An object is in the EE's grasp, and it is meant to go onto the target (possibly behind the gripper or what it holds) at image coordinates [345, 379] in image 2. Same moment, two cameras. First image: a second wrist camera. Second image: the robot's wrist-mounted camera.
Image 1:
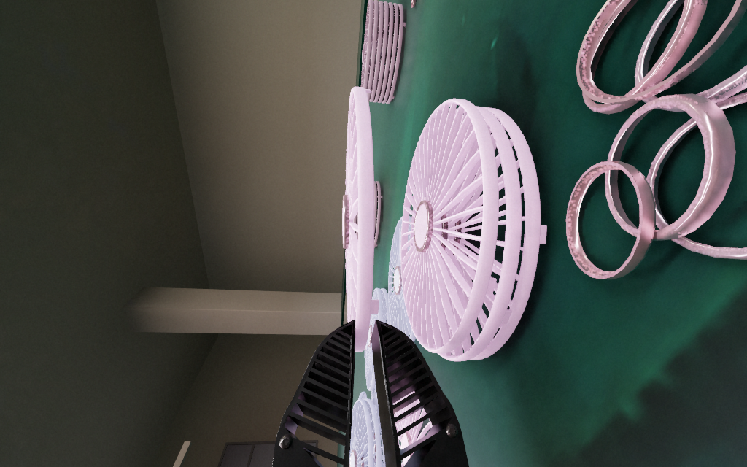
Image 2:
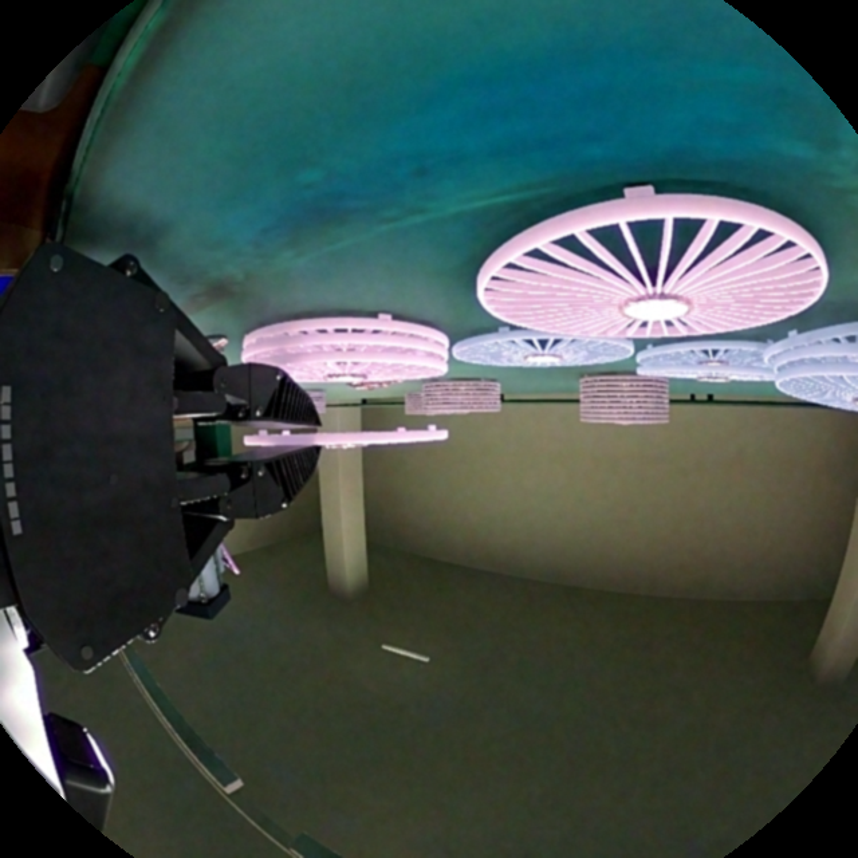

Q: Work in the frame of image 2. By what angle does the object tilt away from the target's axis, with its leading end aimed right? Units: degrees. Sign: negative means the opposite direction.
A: -0.3
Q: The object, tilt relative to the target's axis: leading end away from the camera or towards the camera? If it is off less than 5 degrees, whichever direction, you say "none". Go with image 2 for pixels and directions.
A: none
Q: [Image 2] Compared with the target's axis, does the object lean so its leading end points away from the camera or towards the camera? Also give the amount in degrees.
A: away, 3.4 degrees
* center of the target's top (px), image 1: (419, 226)
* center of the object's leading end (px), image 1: (363, 221)
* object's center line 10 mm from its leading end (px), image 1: (346, 221)
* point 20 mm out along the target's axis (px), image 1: (387, 224)
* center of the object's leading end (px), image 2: (345, 428)
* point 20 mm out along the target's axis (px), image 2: (345, 408)
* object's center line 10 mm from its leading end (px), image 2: (346, 442)
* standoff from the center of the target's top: 34.0 mm
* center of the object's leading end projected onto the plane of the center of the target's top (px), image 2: (345, 379)
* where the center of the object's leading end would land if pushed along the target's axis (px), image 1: (419, 225)
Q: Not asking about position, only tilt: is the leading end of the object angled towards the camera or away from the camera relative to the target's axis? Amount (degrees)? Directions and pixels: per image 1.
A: away, 0.8 degrees
